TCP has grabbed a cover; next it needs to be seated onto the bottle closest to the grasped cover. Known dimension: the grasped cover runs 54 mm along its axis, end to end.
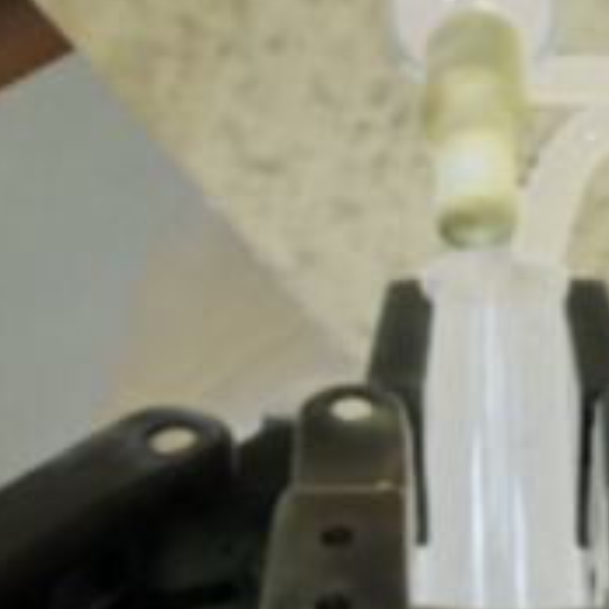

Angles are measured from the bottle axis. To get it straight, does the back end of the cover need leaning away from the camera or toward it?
Toward the camera
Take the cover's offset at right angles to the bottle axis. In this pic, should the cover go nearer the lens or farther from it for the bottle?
Nearer
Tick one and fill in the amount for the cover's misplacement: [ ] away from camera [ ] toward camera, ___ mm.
Away from camera, 5.4 mm
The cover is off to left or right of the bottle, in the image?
Right
